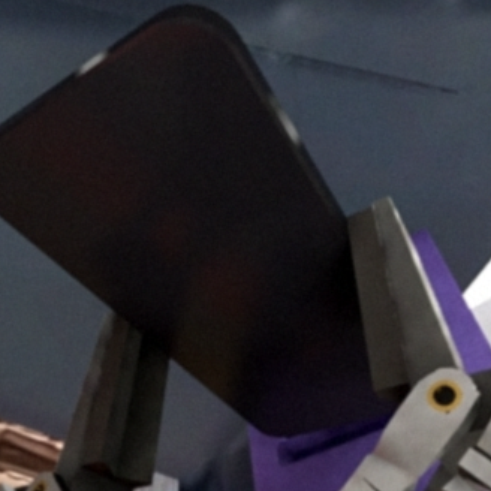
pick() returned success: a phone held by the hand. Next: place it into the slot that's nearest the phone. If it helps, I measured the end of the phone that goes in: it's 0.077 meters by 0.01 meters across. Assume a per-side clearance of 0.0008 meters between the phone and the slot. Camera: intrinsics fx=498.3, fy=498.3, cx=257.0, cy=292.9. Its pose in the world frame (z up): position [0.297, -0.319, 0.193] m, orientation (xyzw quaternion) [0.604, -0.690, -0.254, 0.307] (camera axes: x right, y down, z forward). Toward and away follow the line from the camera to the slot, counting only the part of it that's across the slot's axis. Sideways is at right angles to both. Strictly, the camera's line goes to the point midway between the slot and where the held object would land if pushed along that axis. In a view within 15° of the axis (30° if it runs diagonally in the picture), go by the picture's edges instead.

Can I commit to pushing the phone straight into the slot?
No. Tilt the phone's back end 3 deg down in the image and 3 deg towards the camera, pivoting on its leading end. Roll it 8 deg counterclockwise, as seen from its back end. Move the phone 1.7 mm down in the image. Then push it straight in.
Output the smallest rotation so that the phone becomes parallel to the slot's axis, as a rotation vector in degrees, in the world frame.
[2, -3, 1]
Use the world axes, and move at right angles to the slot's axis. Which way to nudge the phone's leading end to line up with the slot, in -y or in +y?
+y
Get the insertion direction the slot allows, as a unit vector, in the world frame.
[-0.89, -0.45, 0.00]
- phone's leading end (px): x=351, y=414
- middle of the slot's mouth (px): x=356, y=425
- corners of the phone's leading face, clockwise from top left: x=283, y=420, x=425, y=384, x=430, y=406, x=283, y=440
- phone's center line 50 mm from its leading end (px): x=295, y=351
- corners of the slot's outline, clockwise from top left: x=276, y=443, x=440, y=378, x=451, y=403, x=279, y=467
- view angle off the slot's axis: 30 deg
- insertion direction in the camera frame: [0.52, 0.54, 0.66]
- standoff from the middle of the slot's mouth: 8.8 mm
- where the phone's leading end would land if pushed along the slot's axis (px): x=359, y=421
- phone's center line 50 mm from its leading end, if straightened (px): x=294, y=359
